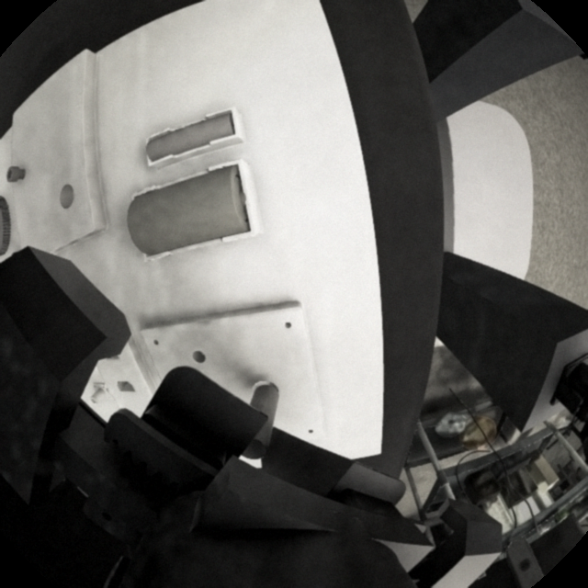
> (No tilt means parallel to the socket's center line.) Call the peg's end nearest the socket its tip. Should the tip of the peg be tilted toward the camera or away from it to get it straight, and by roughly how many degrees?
Toward the camera, 5°
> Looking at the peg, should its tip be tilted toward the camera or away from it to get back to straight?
toward
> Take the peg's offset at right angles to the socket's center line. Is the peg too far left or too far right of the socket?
right
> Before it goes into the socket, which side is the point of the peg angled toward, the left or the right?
It's angled toward the right.
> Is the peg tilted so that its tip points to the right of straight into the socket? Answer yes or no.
yes
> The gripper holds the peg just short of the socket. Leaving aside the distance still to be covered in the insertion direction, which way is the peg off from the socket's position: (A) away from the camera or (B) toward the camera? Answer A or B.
B
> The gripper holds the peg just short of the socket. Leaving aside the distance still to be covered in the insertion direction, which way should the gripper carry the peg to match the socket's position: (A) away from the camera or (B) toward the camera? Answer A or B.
A
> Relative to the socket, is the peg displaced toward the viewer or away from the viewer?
Toward the viewer
